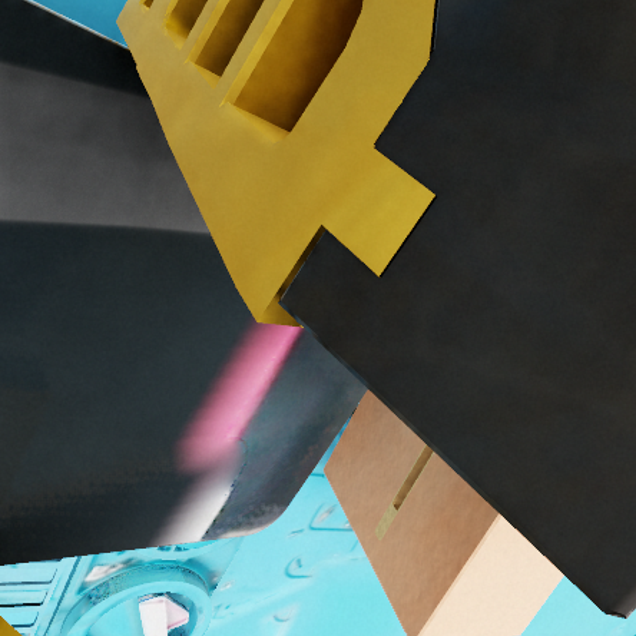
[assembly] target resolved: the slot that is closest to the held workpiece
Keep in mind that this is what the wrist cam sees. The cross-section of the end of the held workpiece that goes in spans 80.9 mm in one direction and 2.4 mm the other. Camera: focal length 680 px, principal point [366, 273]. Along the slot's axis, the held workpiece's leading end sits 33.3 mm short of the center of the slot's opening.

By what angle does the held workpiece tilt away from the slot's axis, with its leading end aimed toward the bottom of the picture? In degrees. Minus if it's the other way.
-1
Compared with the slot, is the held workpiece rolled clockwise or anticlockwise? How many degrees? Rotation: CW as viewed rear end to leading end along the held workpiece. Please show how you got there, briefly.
Across its leading end, its midline runs from [277, 519] to [469, 235]
Matched to the slot, that would run from [279, 521] to [467, 233]
So it's rolled about 1° clockwise
So: 1° clockwise
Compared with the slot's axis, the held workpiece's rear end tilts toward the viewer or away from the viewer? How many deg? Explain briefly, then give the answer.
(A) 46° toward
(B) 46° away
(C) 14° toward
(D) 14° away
If it were straight, the held workpiece would be seen about 54° from end-on
It's seen about 40° from end-on
Its rear end leans 54 - 40 = 14° toward the viewer, so its leading end points away from the viewer
So: C
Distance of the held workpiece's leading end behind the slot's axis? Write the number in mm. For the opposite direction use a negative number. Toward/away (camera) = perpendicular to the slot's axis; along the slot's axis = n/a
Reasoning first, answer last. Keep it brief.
Leading end at [367, 386], slot at [471, 379]
Gap along the axis ≈ 33.3 mm
Pushed straight in, it lands at [483, 403]
Its miss has a component of 14.8 px toward the viewer
Scale that way ≈ 3.07 px/mm
Offset = 14.8 / 3.07 = 4.8 mm
So: -4.8
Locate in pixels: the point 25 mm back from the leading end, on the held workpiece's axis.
[276, 376]
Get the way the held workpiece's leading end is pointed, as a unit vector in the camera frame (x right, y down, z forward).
[0.64, 0.19, 0.74]
